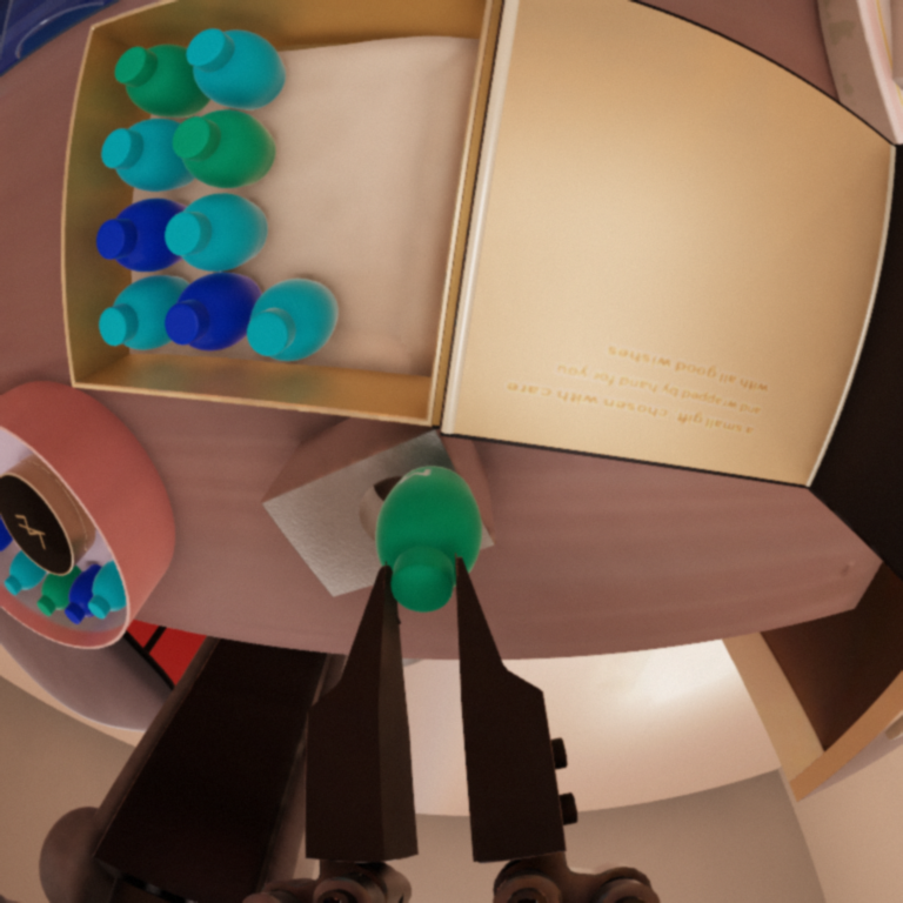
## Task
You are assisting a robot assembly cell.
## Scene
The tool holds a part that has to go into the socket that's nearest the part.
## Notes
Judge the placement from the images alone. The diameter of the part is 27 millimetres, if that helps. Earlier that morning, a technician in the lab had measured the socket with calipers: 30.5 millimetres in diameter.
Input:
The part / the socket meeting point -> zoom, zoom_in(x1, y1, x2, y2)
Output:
zoom_in(270, 300, 600, 630)
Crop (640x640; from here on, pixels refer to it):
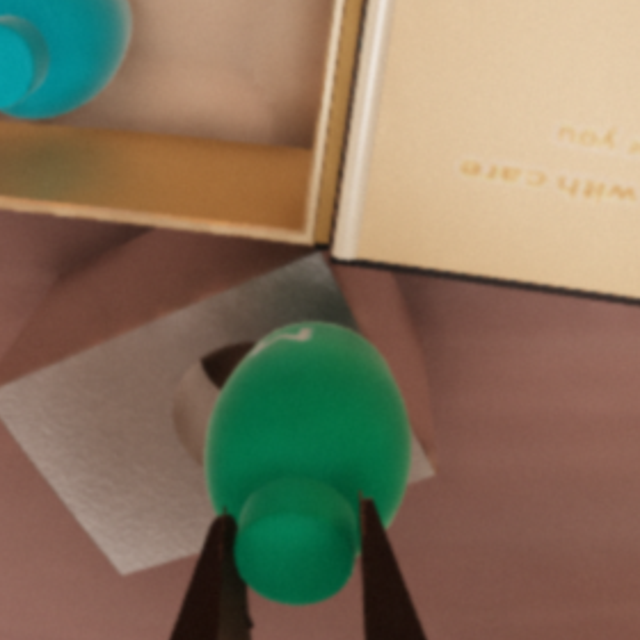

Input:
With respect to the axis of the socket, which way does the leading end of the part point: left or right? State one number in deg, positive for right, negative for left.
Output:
+2

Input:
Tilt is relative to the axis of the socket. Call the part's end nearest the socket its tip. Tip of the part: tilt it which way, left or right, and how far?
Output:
2° to the left

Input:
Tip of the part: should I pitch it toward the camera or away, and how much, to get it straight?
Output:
Toward, 6°

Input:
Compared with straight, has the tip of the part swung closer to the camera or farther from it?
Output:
farther

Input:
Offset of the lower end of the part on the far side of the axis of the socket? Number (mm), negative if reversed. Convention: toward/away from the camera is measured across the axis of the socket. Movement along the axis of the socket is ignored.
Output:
-13.9

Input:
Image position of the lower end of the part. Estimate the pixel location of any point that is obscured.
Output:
(316, 390)

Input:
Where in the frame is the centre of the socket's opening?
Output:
(262, 421)

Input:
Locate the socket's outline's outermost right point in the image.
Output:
(353, 432)

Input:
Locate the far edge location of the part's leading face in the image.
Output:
(306, 456)

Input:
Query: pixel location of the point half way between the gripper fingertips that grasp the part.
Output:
(292, 508)

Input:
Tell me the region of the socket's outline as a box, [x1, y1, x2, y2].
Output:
[172, 342, 354, 491]

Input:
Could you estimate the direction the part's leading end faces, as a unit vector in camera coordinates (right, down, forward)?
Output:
[0.02, -0.35, 0.93]

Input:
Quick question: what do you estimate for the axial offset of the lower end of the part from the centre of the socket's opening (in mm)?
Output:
10.0 mm

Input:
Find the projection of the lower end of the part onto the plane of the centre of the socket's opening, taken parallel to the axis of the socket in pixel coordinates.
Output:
(318, 356)

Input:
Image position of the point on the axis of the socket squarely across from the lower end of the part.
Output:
(256, 457)
